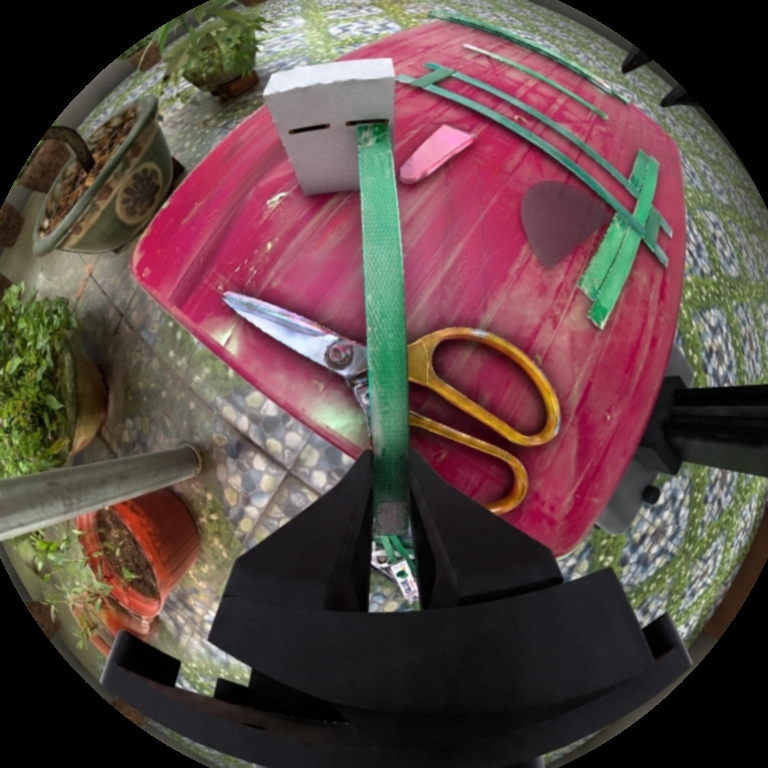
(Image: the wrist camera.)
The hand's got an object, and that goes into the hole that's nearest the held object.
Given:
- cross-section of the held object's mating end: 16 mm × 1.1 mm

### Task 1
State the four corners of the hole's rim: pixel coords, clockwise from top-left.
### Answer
[349, 121], [384, 119], [384, 123], [349, 125]
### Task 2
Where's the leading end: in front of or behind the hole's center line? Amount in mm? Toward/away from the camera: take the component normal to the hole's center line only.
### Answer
Behind, 0.4 mm
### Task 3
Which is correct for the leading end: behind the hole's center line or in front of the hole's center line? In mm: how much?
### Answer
Behind, 0.4 mm
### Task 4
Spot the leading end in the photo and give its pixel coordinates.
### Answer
[372, 124]
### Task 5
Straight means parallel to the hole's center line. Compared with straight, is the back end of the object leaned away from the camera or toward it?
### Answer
Away from the camera
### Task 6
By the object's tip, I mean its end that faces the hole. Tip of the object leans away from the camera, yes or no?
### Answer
No
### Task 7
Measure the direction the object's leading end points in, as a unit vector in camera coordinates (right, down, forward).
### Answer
[-0.05, -1.00, -0.08]
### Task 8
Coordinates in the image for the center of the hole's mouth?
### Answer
[367, 122]
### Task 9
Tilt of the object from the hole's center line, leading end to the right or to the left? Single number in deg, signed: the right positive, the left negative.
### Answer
0
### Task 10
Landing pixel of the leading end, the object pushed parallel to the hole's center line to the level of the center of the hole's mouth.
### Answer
[372, 122]
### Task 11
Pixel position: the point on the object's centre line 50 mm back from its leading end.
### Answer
[376, 199]
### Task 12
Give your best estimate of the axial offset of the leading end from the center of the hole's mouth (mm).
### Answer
1.5 mm
